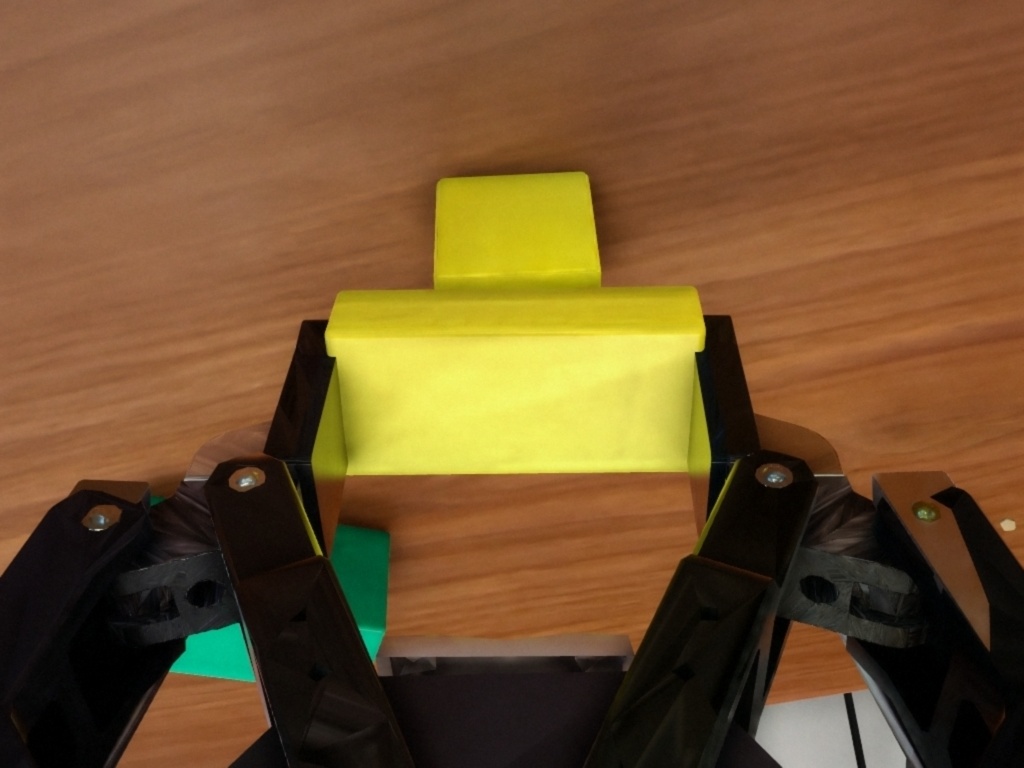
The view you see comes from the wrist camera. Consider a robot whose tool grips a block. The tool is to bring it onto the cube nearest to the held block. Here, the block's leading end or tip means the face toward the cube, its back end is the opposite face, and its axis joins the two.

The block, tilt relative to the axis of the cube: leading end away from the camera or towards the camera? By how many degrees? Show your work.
If it were straight, the block would be seen about 43° from end-on
It's seen about 32° from end-on
Its back end leans 43 - 32 = 11° towards the camera, so its leading end points away from the camera
=> away, 11 degrees
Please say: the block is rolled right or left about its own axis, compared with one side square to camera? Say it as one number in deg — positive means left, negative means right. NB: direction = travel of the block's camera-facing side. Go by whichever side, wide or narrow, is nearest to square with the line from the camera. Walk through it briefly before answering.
Across its leading end, its midline runs from (345, 360) to (692, 356)
Square to the camera, that would run from (345, 354) to (691, 363)
So it's rolled about 3° left
=> 3
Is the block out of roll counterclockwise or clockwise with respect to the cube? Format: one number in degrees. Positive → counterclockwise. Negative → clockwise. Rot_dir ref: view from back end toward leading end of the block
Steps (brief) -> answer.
Across its leading end, its midline runs from (345, 360) to (692, 356)
Matched to the cube, that would run from (345, 362) to (692, 355)
So it's rolled about 1° clockwise
=> -1
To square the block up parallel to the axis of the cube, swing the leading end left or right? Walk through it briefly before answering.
Leading end at (518, 358)
10 mm back along its center line: (517, 390)
If it were straight, that would be at (520, 399)
The difference has a component of 2.7 px left
At about 5.97 px/mm, that's 2.7 / 5.97 = 0.5 mm
Its back end leans asin(0.5 / 10) = 3° that way, so its leading end points right
=> left
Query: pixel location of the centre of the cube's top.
(517, 336)
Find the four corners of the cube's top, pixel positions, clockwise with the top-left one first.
(427, 275), (601, 267), (598, 391), (441, 398)
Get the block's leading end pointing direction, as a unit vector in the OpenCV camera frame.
[0.02, -0.54, 0.84]
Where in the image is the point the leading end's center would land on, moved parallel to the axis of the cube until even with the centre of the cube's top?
(516, 336)
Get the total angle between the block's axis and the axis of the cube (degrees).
12 degrees
